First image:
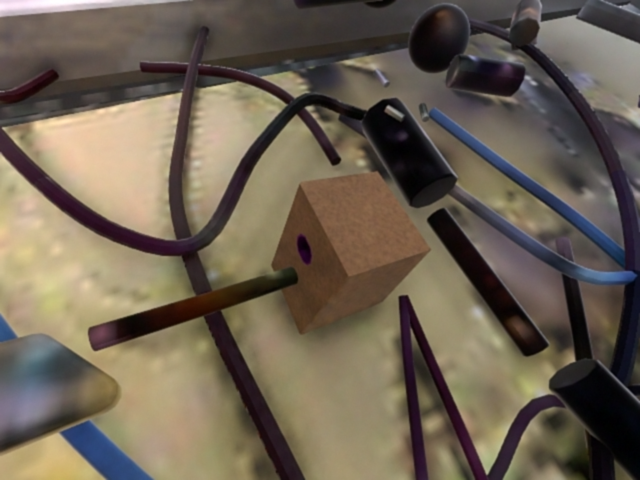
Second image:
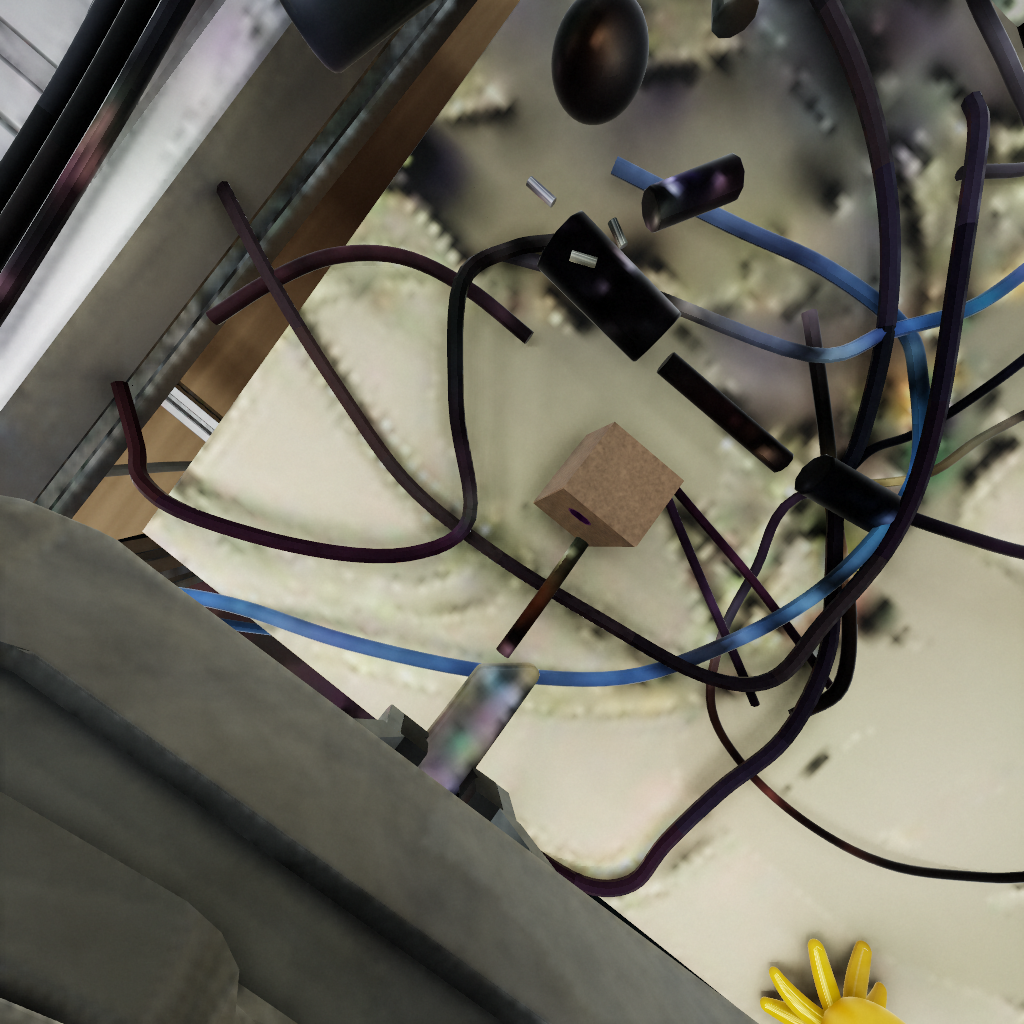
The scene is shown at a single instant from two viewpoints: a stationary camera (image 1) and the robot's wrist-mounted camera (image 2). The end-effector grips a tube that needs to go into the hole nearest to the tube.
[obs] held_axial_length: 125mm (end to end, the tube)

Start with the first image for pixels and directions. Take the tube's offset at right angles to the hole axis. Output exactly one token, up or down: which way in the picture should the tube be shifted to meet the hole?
up
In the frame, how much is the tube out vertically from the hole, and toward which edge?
6.2 mm, toward the bottom edge
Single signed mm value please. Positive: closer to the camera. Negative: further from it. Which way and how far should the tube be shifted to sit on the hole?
-1.2
